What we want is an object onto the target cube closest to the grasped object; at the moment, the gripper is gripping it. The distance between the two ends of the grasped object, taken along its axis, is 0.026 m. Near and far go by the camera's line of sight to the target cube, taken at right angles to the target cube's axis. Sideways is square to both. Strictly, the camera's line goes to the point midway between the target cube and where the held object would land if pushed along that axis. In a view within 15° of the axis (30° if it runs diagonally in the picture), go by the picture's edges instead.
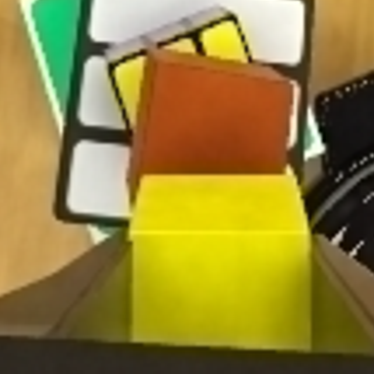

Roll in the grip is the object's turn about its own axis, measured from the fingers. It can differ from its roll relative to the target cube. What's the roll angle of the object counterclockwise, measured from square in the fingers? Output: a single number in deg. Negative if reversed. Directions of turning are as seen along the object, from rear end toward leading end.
2

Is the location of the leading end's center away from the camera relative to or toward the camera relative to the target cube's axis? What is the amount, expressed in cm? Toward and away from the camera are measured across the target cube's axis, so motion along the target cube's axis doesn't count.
away, 1.27 cm

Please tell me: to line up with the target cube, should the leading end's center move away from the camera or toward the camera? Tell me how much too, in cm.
toward, 1.27 cm

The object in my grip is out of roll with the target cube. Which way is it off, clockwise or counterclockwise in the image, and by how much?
Counterclockwise, by 10°.

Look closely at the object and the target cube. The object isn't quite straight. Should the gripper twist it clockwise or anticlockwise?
clockwise

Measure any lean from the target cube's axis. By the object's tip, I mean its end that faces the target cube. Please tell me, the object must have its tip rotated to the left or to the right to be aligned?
To the left.

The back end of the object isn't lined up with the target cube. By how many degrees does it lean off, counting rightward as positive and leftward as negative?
-9°

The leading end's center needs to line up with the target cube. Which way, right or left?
right

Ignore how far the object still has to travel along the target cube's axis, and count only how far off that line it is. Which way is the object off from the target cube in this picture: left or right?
left

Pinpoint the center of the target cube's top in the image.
(215, 149)

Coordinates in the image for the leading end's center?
(220, 258)

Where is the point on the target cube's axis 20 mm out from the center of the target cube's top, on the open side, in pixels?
(232, 177)

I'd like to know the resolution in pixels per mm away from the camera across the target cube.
6.1

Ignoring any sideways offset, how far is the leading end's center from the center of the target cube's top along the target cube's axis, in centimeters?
Hard to tell when looking along the axis: about 0.00 to 1.70 cm. A side view would help.

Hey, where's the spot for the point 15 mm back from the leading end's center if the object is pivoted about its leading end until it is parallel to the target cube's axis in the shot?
(234, 291)

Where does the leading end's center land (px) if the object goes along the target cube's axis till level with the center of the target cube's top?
(214, 244)
